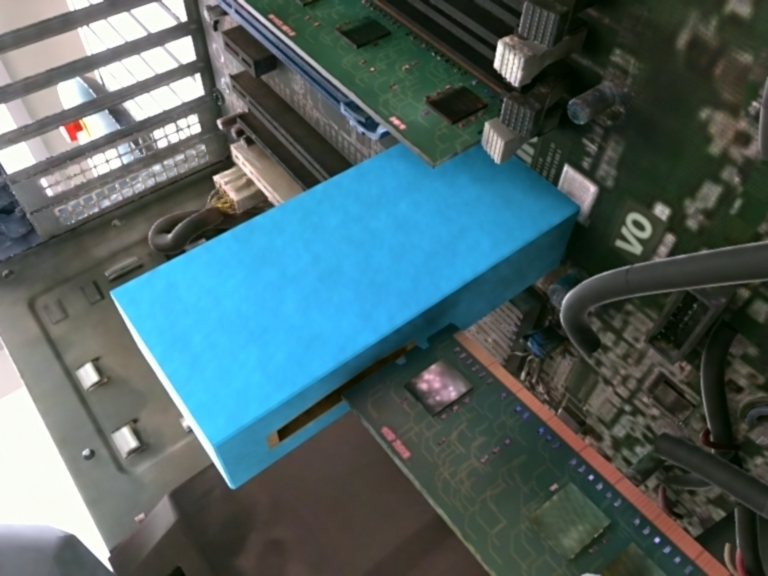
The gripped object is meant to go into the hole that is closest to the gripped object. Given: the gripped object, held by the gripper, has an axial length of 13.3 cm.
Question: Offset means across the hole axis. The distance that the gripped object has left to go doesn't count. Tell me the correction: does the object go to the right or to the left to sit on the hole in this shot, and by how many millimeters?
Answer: To the left, 13 millimeters
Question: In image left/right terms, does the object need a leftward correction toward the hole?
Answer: Yes
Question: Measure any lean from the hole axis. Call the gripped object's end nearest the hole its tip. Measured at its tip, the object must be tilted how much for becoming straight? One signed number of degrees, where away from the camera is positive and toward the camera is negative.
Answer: -6.7°
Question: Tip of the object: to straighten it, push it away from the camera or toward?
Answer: Toward
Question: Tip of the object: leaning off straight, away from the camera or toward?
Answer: Away
